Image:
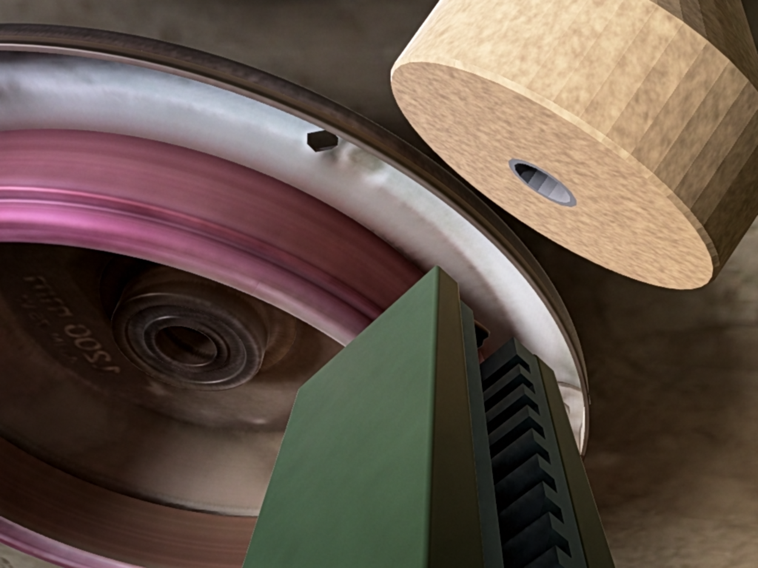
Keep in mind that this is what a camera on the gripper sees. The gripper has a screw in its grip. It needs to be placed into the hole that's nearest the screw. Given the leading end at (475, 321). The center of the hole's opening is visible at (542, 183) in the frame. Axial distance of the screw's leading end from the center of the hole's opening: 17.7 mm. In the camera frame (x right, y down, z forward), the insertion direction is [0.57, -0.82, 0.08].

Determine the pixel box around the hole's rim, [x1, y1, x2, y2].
[514, 163, 570, 202]
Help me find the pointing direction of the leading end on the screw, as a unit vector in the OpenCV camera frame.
[0.59, -0.81, 0.03]
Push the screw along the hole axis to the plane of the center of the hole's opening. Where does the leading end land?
(558, 200)
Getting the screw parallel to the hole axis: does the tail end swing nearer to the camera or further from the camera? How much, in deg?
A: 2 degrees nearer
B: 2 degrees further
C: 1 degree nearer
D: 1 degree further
A
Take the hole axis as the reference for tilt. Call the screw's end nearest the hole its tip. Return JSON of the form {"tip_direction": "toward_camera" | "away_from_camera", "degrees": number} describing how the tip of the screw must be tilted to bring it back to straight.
{"tip_direction": "away_from_camera", "degrees": 2}
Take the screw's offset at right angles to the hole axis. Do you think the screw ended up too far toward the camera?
No
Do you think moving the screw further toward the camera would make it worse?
No
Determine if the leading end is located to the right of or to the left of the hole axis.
Right
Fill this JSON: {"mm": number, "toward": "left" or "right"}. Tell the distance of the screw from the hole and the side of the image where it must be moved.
{"mm": 2.8, "toward": "left"}
